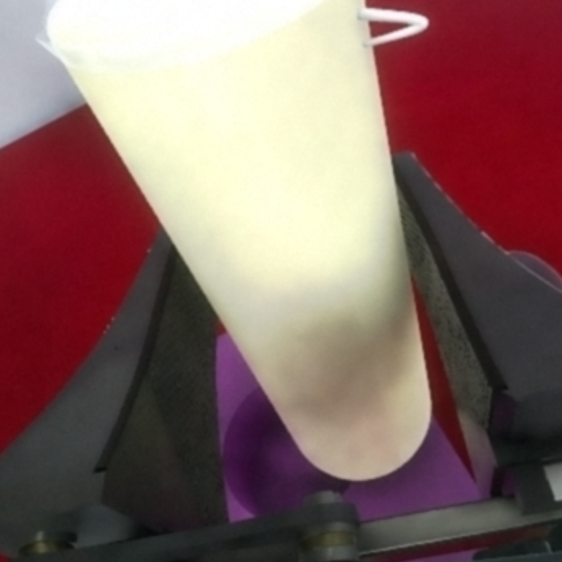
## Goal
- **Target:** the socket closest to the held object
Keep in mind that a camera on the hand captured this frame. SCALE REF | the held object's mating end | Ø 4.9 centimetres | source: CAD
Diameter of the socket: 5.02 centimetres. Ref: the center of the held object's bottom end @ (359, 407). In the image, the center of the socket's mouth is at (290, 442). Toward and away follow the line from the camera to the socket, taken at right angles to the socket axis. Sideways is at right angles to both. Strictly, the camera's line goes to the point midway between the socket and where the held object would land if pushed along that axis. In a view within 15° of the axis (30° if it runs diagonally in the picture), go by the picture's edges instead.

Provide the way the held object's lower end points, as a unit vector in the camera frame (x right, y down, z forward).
[0.23, 0.71, 0.67]

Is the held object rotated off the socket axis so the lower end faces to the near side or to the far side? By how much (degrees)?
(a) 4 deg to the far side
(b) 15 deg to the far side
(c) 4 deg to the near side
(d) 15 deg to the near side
c

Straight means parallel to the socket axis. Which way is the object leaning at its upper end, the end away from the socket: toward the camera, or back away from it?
Back away from it

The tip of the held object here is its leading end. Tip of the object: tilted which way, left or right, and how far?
2° to the left

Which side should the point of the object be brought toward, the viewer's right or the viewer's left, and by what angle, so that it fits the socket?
The viewer's right, 2°

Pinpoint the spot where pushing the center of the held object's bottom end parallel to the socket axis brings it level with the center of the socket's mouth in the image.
(361, 412)

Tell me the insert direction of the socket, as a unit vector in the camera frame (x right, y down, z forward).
[0.23, 0.65, 0.73]

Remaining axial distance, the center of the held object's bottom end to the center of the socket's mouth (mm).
4.5 mm

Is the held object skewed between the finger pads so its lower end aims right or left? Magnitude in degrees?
right, 1 deg
